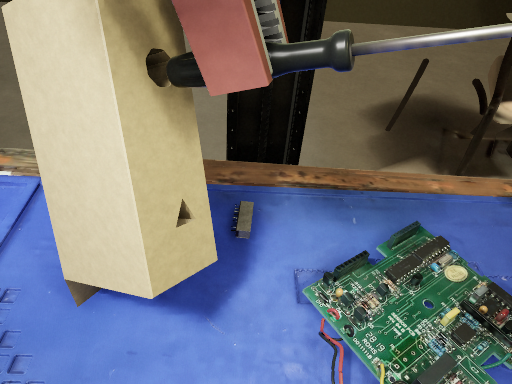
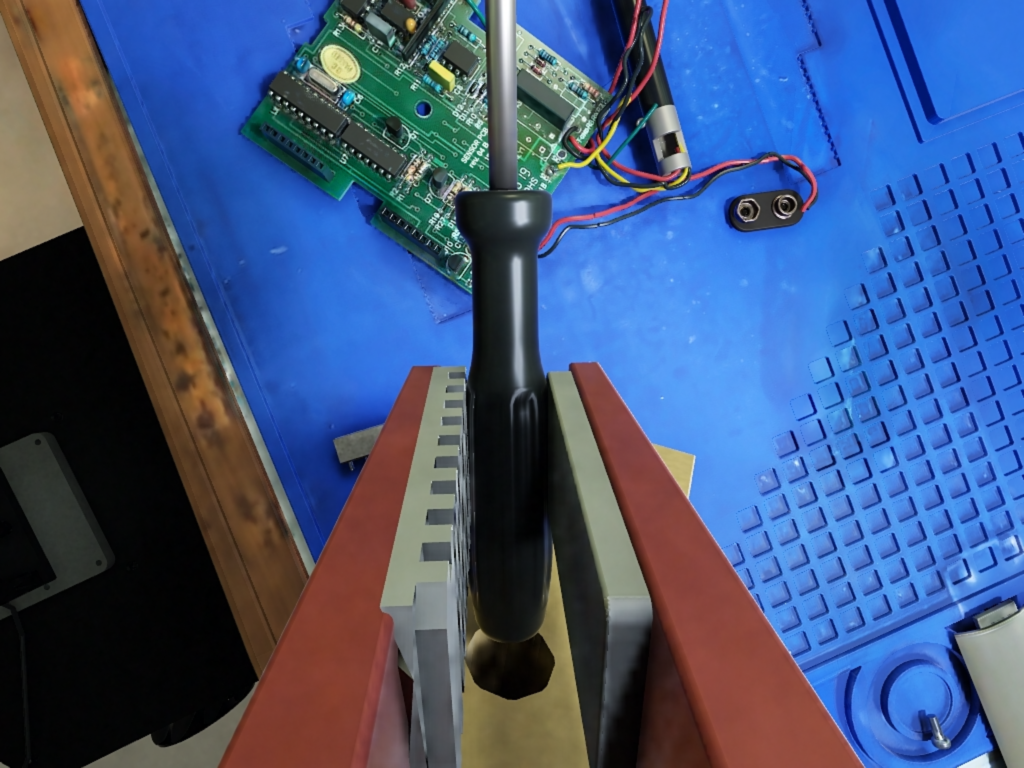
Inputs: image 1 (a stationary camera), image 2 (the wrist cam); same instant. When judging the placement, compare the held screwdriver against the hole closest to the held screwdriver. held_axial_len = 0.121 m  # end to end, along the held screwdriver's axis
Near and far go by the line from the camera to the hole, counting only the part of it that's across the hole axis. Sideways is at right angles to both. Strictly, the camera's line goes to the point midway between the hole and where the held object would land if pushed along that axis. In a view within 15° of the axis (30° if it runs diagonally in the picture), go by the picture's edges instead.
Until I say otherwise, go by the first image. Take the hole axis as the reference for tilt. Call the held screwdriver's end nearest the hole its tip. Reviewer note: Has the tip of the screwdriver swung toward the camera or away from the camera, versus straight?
The tip has swung 9° toward the camera.
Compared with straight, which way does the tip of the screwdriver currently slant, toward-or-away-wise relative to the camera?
Toward the camera
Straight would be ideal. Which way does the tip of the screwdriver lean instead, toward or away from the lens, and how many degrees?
Toward the lens, 9°
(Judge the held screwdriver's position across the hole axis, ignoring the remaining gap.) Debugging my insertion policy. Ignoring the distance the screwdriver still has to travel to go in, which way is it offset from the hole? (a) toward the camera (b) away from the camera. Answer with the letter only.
b
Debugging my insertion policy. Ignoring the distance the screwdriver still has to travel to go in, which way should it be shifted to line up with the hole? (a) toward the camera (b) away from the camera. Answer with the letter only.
a
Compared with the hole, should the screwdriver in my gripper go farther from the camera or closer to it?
It should go closer to the camera.
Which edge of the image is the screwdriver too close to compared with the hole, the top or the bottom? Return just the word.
bottom
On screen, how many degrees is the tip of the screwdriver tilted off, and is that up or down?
6°, up
